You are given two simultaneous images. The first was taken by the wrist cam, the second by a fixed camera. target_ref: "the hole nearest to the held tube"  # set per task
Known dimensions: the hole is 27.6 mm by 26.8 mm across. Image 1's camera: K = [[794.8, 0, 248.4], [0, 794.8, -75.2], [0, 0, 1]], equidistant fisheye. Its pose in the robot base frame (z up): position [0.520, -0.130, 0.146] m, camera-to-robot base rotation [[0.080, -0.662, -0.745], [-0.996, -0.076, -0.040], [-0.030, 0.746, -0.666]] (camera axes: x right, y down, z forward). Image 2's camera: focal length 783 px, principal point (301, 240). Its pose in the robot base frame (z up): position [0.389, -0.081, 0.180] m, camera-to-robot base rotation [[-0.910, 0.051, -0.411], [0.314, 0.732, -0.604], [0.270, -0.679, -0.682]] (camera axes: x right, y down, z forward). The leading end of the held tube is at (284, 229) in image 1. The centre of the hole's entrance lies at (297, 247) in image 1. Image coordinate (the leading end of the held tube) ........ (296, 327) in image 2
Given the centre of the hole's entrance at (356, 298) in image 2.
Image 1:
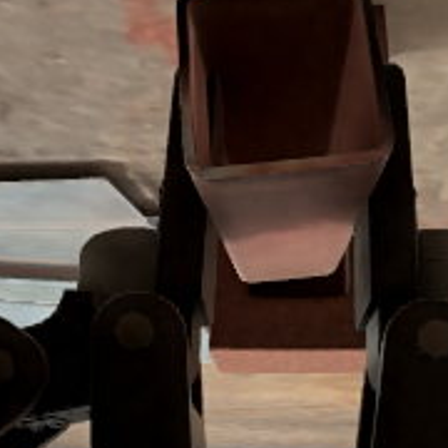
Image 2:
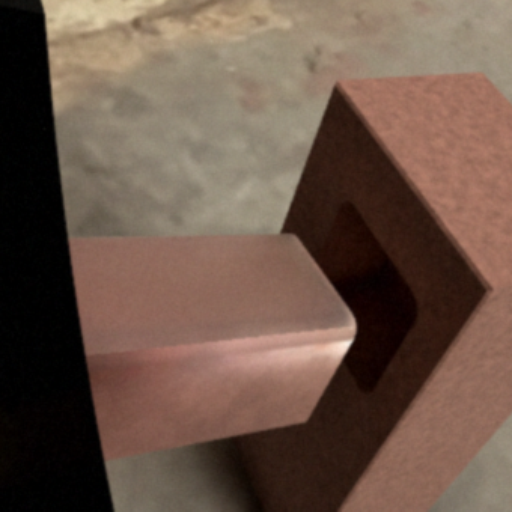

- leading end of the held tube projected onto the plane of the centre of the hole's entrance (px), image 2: (364, 311)
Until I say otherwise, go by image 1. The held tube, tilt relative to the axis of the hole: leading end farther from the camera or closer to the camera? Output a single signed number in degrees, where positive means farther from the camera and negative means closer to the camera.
+10
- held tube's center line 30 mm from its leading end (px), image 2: (131, 345)
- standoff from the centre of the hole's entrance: 14.1 mm
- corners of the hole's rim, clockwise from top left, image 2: (345, 192), (423, 308), (366, 401), (303, 291)
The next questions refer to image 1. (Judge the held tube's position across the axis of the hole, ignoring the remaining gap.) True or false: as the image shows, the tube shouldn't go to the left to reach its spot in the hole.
True
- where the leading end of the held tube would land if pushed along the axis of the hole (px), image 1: (284, 247)
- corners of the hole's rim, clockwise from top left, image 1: (246, 198), (347, 198), (350, 297), (243, 297)
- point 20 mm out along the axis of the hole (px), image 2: (258, 320)
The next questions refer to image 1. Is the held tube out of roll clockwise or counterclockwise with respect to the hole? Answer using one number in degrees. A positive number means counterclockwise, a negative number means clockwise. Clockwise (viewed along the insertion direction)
+6
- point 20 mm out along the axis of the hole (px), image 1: (297, 220)
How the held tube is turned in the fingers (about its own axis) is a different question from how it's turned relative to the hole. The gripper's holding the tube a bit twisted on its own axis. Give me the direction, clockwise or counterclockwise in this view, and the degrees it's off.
Counterclockwise, 7°
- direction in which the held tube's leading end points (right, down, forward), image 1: [0.04, 0.53, 0.85]
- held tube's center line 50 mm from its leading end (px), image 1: (283, 182)
